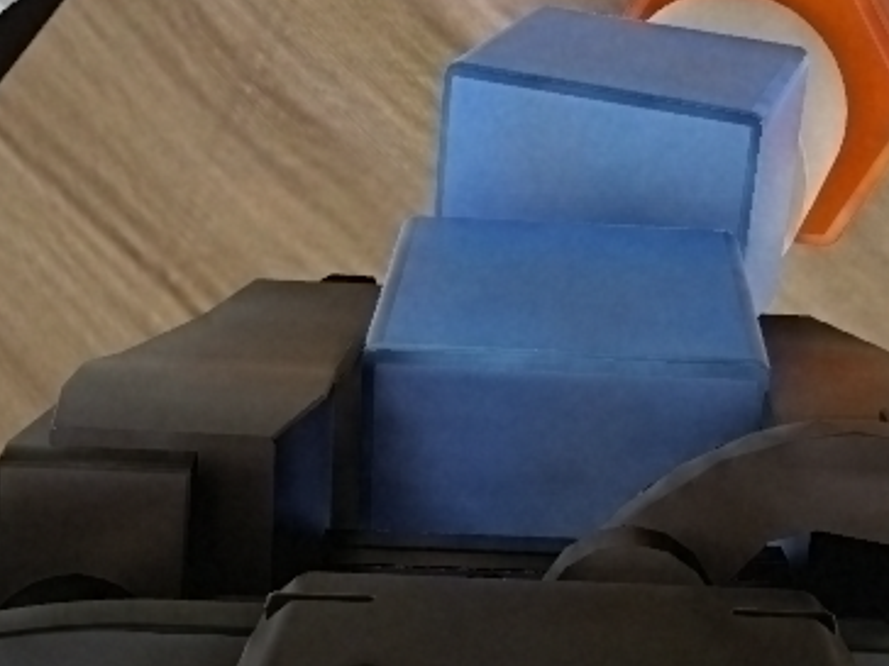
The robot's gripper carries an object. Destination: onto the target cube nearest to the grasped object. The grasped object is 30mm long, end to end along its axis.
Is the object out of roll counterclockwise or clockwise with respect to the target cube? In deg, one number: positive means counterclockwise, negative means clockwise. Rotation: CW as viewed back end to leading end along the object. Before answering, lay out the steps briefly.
Across its leading end, its midline runs from (397, 366) to (725, 382)
Matched to the target cube, that would run from (397, 359) to (725, 388)
So it's rolled about 3° counterclockwise
Final answer: 3
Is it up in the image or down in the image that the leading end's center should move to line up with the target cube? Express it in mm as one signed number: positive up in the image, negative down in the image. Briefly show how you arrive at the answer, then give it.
Leading end at (562, 374), target cube at (585, 236)
Gap along the axis ≈ 7.1 mm
Pushed straight on, it lands at (583, 344)
Its miss has a component of 108.1 px down in the image
Scale that way ≈ 10.27 px/mm
Offset = 108.1 / 10.27 = 10.5 mm
Final answer: 10.5
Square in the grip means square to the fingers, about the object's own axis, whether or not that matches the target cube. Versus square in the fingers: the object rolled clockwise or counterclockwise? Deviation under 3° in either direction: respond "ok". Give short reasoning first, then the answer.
Across its leading end, its midline runs from (397, 366) to (725, 382)
Square in the fingers, that would run from (397, 367) to (725, 381)
So it's rolled about 0°
Final answer: ok
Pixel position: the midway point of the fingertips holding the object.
(559, 432)
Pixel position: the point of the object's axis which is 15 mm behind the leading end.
(560, 449)
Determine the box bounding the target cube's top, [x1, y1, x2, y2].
[419, 60, 767, 409]
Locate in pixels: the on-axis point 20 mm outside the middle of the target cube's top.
(519, 315)
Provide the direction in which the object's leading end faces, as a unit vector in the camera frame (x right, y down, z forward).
[-0.04, -0.29, 0.96]
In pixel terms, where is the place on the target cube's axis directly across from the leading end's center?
(564, 262)
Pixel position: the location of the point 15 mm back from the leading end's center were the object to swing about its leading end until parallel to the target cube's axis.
(510, 446)
